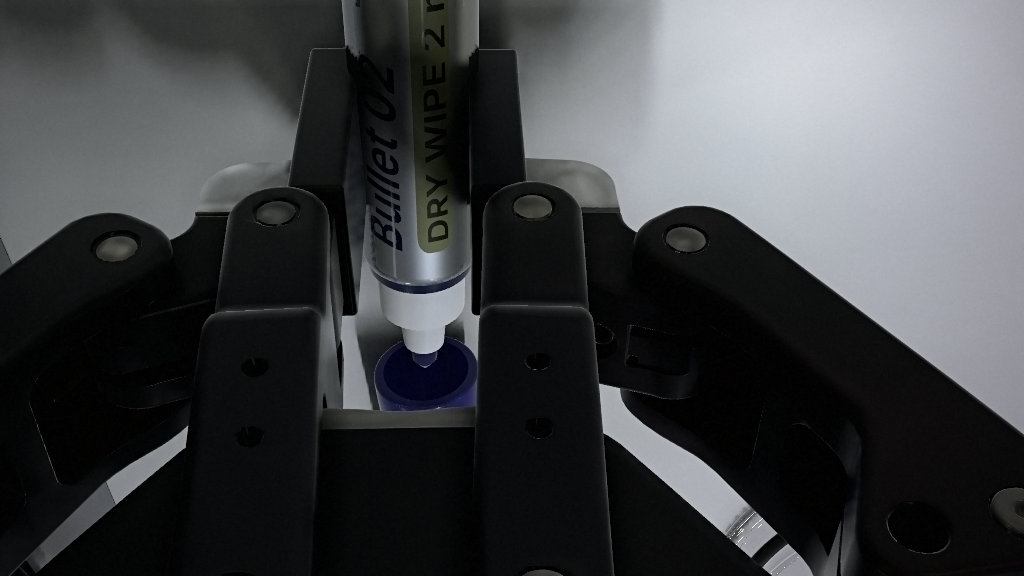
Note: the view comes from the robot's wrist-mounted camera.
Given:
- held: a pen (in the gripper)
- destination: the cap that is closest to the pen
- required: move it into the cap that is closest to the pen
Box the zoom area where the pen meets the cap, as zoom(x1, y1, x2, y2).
zoom(320, 190, 550, 420)
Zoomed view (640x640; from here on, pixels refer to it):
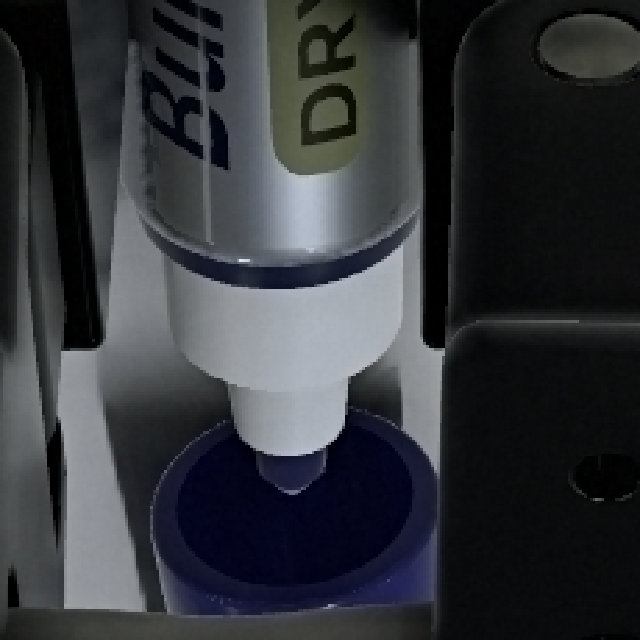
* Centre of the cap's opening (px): [294, 499]
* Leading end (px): [292, 496]
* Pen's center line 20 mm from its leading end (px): [283, 262]
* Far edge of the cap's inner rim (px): [283, 418]
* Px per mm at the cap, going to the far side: 10.9
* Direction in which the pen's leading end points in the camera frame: [-0.02, 0.75, 0.66]
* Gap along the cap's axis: 0.7 mm
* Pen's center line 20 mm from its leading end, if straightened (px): [260, 264]
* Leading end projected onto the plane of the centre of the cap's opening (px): [293, 504]
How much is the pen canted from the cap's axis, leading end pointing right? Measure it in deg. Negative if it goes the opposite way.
-4
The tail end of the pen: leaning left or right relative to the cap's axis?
Right
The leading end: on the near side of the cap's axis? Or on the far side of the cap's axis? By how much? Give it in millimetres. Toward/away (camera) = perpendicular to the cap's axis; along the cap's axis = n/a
0.4 mm to the near side
